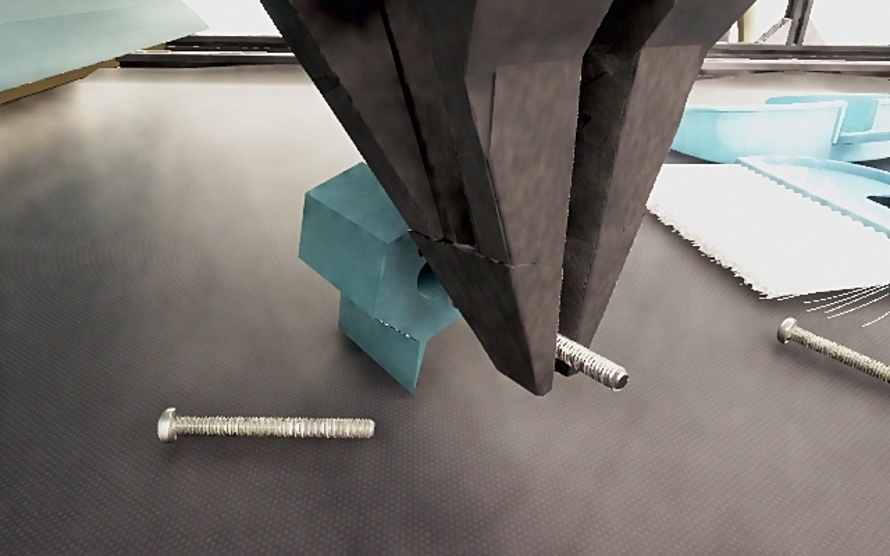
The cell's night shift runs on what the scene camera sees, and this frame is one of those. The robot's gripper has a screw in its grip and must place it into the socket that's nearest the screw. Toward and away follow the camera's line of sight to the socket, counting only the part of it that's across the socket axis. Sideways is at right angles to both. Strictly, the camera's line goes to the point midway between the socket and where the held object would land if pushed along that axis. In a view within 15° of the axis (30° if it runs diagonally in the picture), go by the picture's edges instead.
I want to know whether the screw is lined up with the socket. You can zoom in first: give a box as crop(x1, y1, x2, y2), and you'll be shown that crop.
crop(370, 200, 510, 340)
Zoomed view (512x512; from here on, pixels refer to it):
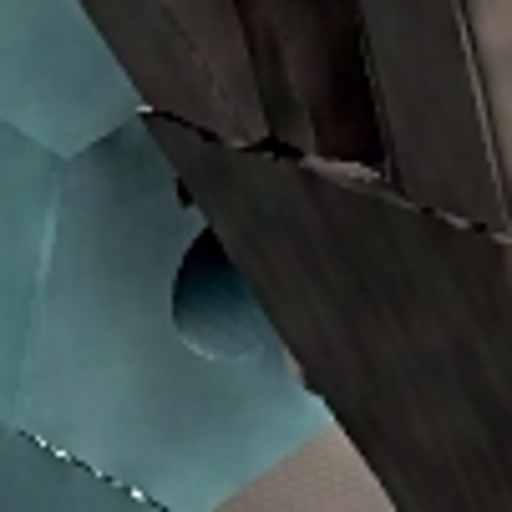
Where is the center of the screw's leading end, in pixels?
x=317, y=326
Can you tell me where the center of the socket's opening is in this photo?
x=242, y=280
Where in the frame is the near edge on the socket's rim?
x=189, y=247
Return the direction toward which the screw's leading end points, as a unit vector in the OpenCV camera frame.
[-0.60, -0.33, 0.73]
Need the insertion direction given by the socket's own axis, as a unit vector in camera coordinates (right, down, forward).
[-0.61, -0.38, 0.70]
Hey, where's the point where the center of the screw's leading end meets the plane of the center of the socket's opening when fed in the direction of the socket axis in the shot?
x=264, y=293
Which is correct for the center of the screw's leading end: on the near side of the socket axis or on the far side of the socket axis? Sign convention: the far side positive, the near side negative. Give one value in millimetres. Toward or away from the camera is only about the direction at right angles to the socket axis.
2.1
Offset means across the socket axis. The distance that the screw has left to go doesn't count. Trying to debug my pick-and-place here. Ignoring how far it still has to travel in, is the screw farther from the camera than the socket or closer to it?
Farther
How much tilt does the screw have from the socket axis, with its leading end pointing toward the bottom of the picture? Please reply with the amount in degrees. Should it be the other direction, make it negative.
2
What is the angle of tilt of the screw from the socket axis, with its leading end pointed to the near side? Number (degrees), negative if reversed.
-3
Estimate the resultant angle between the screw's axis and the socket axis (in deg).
3
